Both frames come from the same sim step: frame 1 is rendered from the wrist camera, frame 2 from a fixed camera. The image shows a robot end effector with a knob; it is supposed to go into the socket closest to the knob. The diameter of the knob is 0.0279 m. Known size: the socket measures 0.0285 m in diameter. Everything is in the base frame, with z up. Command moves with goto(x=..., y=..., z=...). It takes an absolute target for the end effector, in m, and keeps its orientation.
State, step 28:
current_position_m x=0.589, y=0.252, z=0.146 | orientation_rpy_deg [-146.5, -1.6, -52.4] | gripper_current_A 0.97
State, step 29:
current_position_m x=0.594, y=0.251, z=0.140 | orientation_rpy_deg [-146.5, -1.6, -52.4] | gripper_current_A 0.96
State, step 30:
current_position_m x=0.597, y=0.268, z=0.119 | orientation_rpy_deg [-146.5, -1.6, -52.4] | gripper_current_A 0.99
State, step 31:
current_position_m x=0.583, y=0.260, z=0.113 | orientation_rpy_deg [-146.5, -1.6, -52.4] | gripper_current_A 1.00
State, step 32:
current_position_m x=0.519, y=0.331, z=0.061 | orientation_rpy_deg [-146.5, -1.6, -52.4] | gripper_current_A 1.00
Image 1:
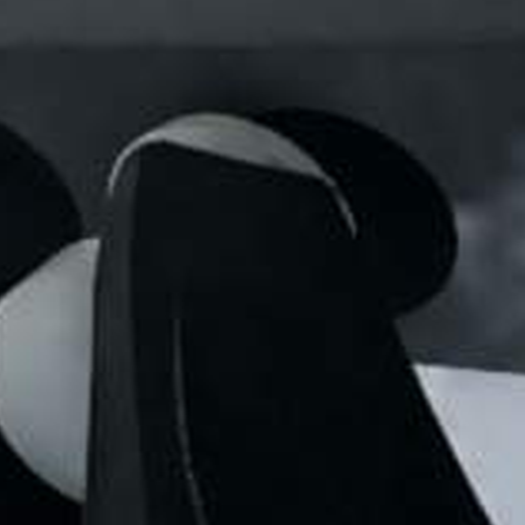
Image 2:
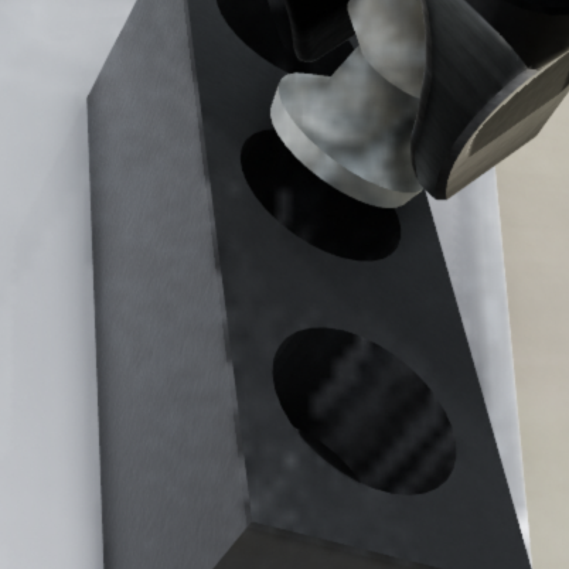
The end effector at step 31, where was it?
x=0.583, y=0.260, z=0.113
